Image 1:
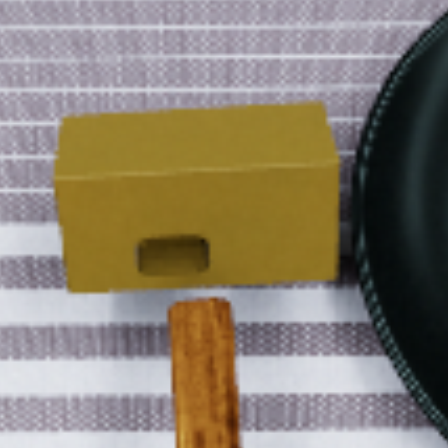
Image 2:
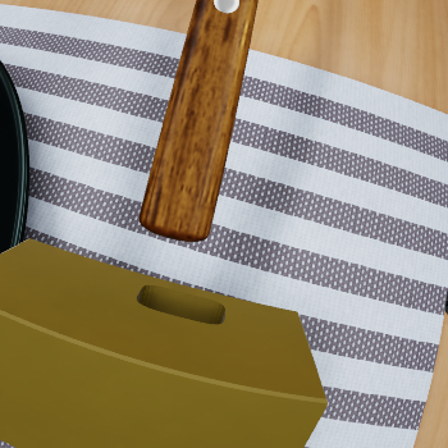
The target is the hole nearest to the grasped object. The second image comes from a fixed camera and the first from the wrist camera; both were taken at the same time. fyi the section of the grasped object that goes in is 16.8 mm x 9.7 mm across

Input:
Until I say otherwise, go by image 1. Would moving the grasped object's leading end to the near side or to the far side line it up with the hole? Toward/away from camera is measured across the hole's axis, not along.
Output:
Near side
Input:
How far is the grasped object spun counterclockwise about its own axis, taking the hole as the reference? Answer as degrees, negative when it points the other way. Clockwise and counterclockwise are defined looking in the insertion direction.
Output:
2.7
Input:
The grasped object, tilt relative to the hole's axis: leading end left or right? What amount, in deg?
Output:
Left, 0.8°
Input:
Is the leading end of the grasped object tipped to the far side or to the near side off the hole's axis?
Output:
Near side
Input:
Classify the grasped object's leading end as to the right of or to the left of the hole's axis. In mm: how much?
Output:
Right, 7 mm
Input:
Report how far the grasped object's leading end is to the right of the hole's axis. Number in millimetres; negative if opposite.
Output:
7
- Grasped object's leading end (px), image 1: (199, 306)
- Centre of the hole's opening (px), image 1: (172, 256)
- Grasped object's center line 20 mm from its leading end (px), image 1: (203, 361)
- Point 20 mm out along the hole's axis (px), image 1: (173, 300)
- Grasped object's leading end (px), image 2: (171, 238)
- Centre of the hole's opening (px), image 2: (182, 303)
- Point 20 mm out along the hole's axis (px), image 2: (204, 219)
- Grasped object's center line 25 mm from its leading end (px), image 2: (196, 134)
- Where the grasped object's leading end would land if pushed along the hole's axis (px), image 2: (161, 282)
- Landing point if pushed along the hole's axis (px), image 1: (198, 281)
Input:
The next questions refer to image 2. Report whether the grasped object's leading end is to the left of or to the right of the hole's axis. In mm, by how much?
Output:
Left, 6 mm
